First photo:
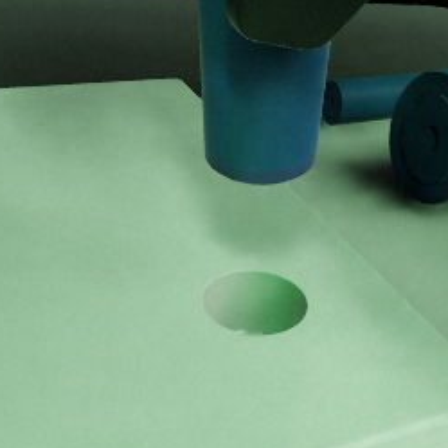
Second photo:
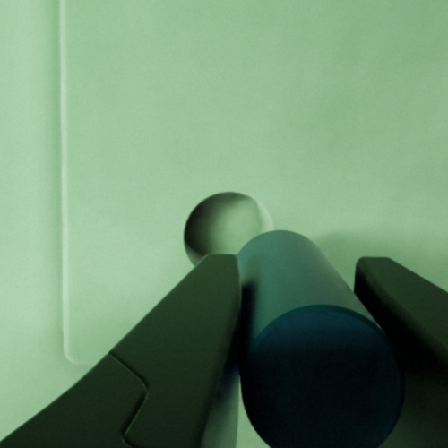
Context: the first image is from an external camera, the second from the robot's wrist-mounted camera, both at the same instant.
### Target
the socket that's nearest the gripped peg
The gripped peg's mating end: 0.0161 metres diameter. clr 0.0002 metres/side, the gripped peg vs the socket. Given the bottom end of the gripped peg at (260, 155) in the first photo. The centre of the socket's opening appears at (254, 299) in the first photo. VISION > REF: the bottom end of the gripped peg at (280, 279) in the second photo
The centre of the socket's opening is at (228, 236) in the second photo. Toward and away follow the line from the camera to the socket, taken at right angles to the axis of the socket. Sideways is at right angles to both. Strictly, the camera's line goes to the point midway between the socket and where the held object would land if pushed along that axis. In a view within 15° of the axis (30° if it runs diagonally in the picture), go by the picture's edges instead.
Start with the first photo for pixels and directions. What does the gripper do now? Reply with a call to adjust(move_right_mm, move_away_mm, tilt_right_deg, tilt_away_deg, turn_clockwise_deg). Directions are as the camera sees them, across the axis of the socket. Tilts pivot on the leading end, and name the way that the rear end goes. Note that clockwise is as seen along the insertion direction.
adjust(1.2, -5.0, 2, 9, 0)
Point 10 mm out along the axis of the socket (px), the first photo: (260, 247)
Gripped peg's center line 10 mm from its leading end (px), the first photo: (263, 88)
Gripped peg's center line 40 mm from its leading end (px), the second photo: (312, 360)
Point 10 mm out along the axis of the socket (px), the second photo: (237, 251)
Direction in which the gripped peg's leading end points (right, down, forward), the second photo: [0.04, 0.00, 1.00]
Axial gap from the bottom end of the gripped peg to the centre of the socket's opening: 22 mm
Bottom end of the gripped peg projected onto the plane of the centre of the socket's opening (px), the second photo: (255, 241)
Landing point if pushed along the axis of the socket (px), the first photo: (249, 281)

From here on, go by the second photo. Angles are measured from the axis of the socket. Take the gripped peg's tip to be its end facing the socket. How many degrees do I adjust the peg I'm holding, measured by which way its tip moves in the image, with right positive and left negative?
-3.1°

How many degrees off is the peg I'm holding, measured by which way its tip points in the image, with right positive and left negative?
3.1°

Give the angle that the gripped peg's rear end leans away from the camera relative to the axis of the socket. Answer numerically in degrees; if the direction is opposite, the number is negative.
-8.5

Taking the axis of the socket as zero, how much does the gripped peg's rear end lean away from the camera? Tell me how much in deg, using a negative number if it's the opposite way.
-8.5
